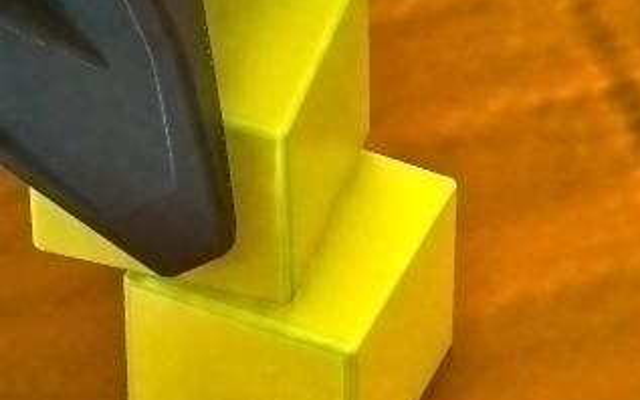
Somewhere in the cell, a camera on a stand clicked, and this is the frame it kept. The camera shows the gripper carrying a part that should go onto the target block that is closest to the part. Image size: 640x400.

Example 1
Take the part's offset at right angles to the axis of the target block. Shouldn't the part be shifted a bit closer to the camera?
Yes

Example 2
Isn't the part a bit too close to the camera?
No

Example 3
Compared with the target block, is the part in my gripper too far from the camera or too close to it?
It's too far from the camera.

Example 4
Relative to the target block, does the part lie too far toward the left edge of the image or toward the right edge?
It lies too far toward the left edge.

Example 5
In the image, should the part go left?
No

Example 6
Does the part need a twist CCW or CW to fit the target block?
It needs a 7° twist CW.

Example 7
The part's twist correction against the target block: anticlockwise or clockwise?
The twist correction is clockwise.

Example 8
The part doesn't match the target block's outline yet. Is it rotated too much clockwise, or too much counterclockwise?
It's rotated too much counterclockwise.
